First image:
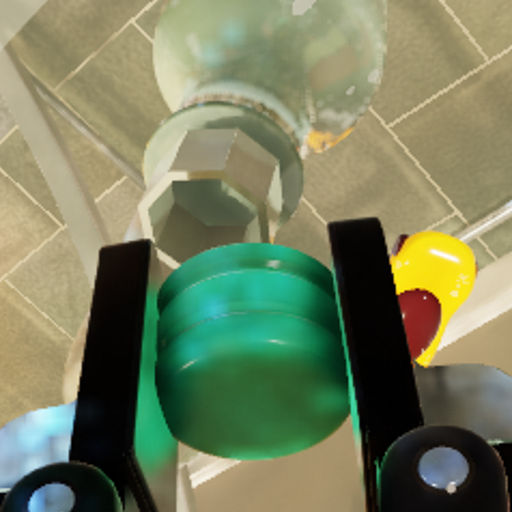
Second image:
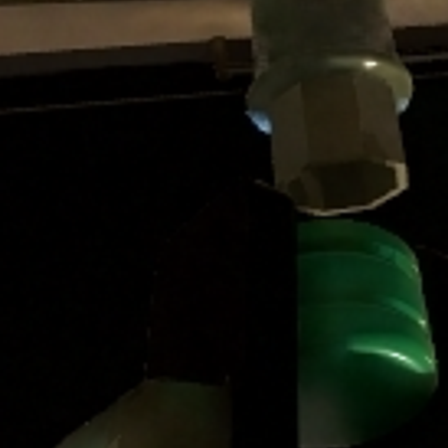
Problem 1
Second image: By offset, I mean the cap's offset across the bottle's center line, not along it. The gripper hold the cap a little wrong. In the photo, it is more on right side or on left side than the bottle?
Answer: Left side
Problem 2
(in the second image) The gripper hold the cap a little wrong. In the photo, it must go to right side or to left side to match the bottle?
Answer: Right side
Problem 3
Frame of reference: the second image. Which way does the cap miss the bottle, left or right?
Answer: left
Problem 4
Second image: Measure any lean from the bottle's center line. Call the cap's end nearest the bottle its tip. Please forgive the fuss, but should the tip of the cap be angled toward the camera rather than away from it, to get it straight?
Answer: Yes
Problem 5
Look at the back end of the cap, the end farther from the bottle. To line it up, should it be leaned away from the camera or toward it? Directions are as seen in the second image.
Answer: Away
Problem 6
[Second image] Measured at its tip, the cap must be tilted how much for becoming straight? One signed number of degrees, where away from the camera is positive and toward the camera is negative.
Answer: -14°
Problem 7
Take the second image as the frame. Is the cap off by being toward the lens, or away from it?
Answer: Toward the lens, 8.4 mm.
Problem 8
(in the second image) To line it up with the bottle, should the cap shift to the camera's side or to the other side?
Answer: the other side
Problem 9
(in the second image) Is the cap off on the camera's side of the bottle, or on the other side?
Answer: the camera's side
